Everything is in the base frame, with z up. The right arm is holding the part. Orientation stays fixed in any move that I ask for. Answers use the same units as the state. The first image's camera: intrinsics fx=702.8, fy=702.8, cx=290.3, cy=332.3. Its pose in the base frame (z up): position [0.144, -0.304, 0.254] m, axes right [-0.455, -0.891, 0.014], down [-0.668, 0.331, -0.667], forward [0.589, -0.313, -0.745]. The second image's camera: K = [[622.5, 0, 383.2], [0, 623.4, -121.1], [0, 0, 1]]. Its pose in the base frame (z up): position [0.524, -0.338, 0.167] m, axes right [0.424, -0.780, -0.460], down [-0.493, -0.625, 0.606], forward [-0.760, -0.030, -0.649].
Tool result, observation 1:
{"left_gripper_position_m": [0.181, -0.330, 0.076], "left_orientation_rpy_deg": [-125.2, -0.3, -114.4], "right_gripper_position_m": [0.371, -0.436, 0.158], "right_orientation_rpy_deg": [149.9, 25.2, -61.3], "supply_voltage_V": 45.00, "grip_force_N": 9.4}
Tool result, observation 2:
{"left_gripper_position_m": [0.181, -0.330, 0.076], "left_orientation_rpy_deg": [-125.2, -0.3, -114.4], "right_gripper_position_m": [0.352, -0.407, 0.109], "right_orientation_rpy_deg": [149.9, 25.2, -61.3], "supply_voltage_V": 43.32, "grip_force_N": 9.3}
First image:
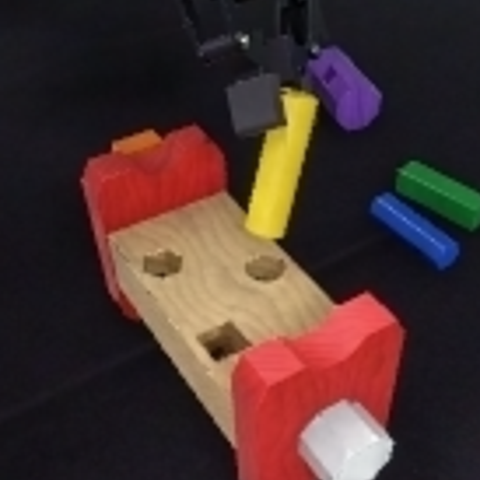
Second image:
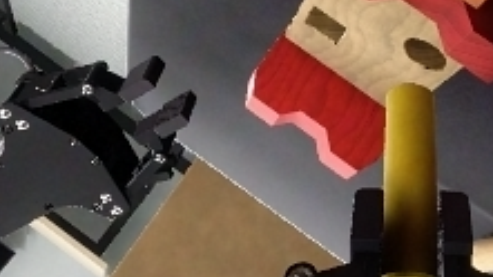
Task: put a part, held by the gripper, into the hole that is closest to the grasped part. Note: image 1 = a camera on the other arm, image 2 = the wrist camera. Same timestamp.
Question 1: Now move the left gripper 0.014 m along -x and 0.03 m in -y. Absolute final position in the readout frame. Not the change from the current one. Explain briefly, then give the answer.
Now at [0.181, -0.330, 0.076]
Move by [-0.014, -0.030, 0.000]
x: 0.181 - 0.014 = 0.167
y: -0.330 - 0.030 = -0.360
z: 0.076 + 0.000 = 0.076
Answer: [0.167, -0.360, 0.076]
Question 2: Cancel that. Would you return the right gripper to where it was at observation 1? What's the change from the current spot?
[0.019, -0.029, 0.049]
